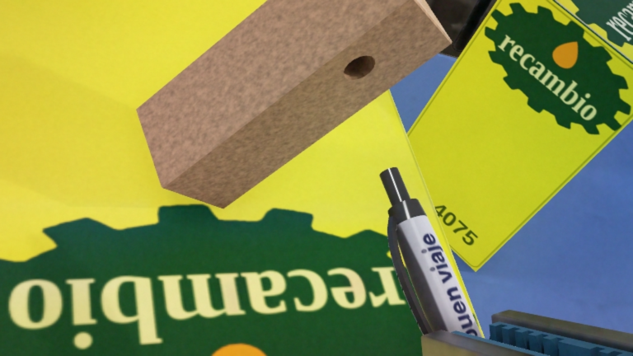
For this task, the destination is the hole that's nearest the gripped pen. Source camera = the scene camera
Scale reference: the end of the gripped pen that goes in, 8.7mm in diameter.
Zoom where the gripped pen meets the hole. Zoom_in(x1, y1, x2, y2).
zoom_in(280, 50, 540, 310)
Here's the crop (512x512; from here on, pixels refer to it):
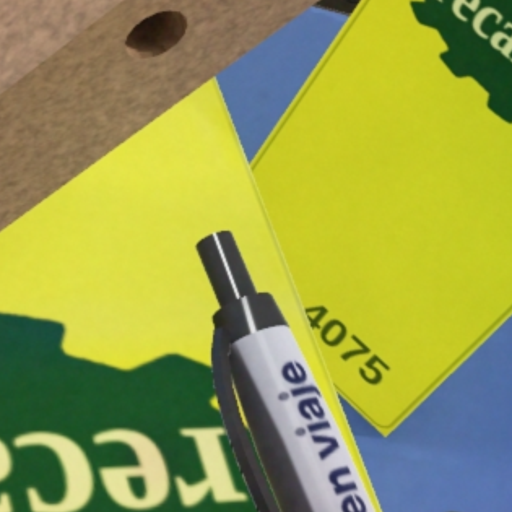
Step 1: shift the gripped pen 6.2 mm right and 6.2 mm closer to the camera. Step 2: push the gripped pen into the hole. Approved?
Not yet. Tilt the gripped pen's tail end 5° right and 7° closer to the camera, pivoting on its leading end. Then make that move, and slide it straight in.
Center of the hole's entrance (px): [156, 35]
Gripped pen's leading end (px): [213, 240]
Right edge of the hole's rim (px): [186, 18]
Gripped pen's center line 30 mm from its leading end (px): [301, 449]
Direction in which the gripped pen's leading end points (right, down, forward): [-0.33, -0.87, 0.36]
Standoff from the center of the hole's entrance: 28.8 mm
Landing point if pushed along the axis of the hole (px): [128, 78]
